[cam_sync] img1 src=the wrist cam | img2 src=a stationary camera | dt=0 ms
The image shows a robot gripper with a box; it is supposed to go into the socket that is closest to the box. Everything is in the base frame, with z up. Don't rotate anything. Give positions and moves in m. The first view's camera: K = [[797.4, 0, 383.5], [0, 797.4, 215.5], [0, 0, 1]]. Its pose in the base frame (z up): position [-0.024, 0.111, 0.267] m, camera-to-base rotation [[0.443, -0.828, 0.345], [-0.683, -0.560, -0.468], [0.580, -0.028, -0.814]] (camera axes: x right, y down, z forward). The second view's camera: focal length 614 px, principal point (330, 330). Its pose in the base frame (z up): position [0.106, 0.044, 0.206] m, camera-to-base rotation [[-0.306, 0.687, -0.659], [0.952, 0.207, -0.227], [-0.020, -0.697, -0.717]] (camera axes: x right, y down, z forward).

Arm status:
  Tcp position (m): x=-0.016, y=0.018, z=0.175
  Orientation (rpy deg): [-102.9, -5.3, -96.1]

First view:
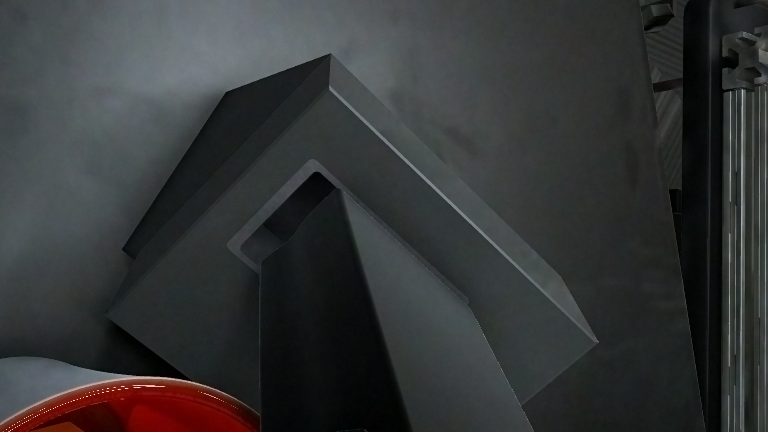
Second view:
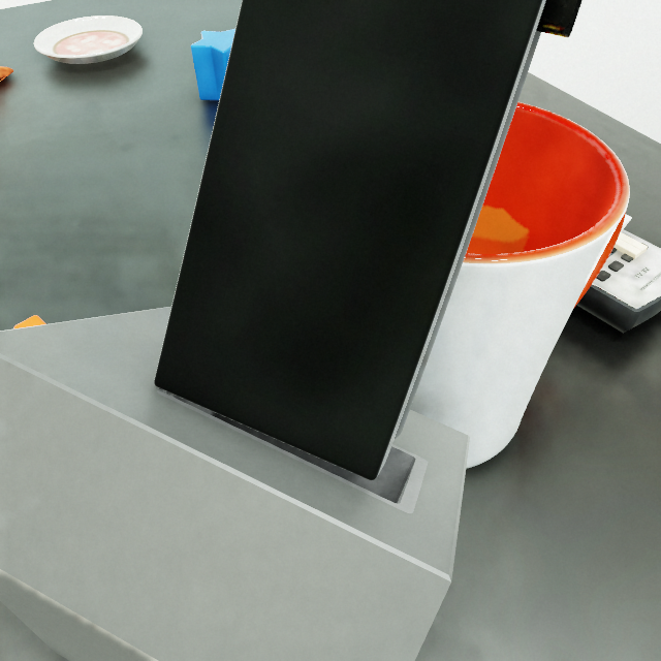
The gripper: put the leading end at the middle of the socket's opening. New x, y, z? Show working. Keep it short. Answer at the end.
Now at x=-0.016, y=0.018, z=0.175
Move by x=0.001, y=0.005, z=-0.003
x: -0.016 + 0.001 = -0.015
y: 0.018 + 0.005 = 0.023
z: 0.175 - 0.003 = 0.172
=> x=-0.015, y=0.023, z=0.172

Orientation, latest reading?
[-102.9, -5.3, -96.1]
